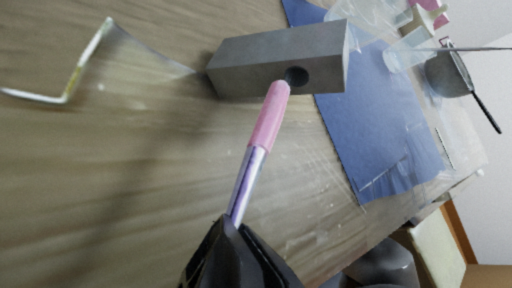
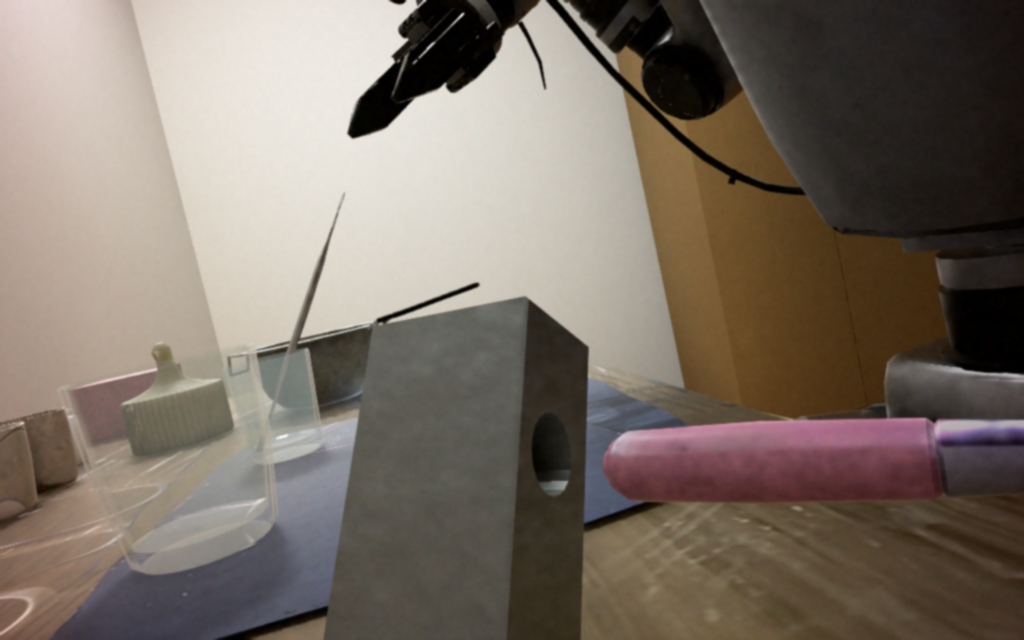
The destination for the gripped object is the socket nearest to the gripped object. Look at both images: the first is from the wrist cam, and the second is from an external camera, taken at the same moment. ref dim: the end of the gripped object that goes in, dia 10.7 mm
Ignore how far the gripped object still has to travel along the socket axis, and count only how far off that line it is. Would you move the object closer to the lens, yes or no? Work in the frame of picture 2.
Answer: No

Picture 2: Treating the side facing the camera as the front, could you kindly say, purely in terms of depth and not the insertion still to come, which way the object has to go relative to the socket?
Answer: Toward the back

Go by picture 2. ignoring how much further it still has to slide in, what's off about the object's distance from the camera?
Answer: it's too close

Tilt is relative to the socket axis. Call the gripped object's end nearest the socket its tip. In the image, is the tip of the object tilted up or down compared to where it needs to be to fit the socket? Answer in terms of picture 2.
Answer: up

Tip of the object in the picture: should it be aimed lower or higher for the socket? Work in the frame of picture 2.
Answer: lower

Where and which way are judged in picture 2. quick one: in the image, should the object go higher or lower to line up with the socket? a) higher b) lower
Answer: a
